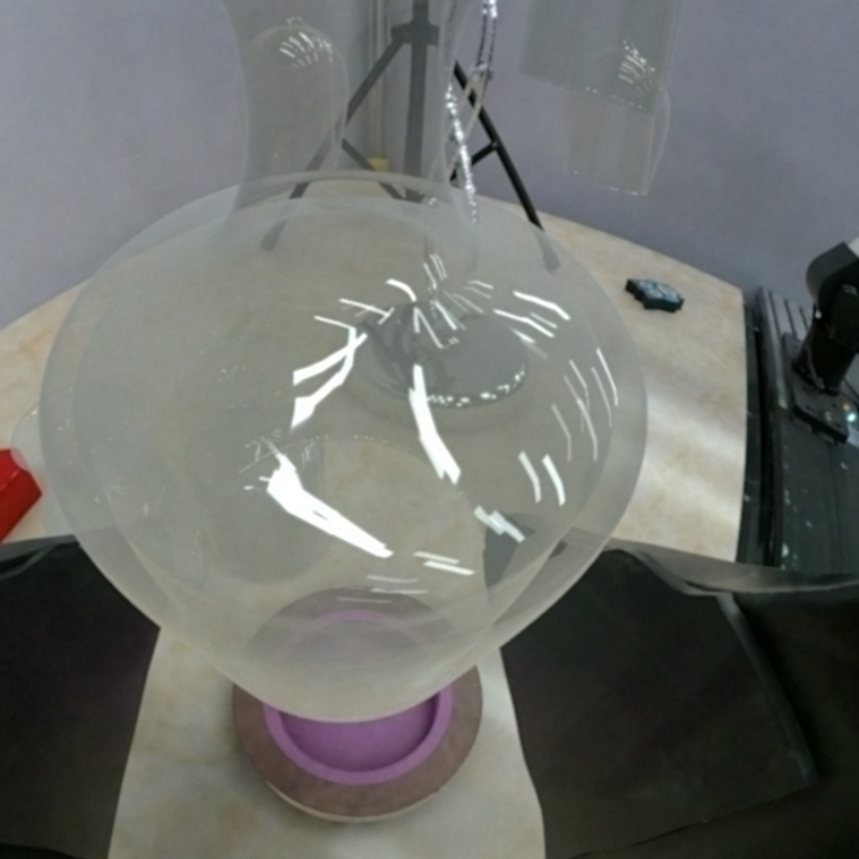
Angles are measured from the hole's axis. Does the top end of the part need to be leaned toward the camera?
No

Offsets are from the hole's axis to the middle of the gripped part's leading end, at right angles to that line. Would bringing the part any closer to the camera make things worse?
Yes

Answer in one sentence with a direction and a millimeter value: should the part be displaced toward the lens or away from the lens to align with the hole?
It should be displaced 11.6 mm away from the lens.

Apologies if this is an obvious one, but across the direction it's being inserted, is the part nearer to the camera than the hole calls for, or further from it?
nearer

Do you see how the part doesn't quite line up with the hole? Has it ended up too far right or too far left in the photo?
It's ended up too far left.

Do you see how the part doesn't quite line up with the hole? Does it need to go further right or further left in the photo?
It needs to go further right.
